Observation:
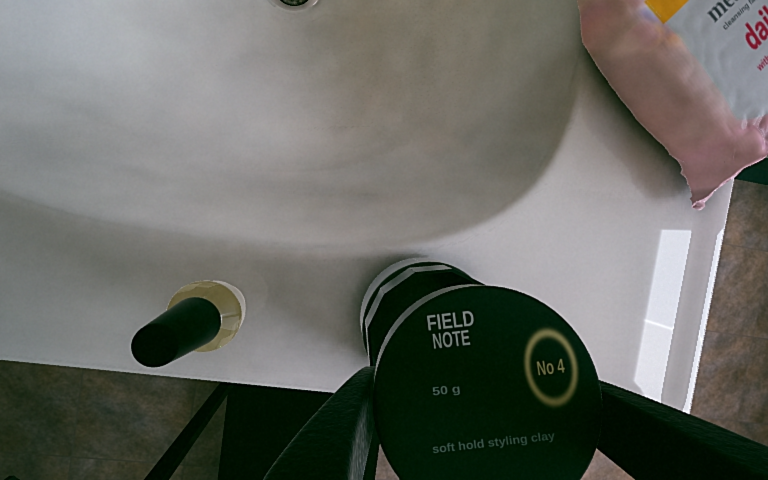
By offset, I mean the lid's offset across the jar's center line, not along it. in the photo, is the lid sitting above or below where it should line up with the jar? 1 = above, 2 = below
2
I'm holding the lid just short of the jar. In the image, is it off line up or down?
down
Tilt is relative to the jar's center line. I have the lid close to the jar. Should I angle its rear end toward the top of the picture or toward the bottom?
Bottom
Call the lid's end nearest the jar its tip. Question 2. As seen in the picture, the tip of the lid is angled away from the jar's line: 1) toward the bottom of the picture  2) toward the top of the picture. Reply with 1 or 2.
1
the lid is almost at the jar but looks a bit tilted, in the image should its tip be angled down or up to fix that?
its tip should be angled up.
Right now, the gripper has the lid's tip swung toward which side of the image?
Right
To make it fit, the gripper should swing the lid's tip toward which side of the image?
Left
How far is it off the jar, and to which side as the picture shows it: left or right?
5 mm to the right
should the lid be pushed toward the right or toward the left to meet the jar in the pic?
toward the left
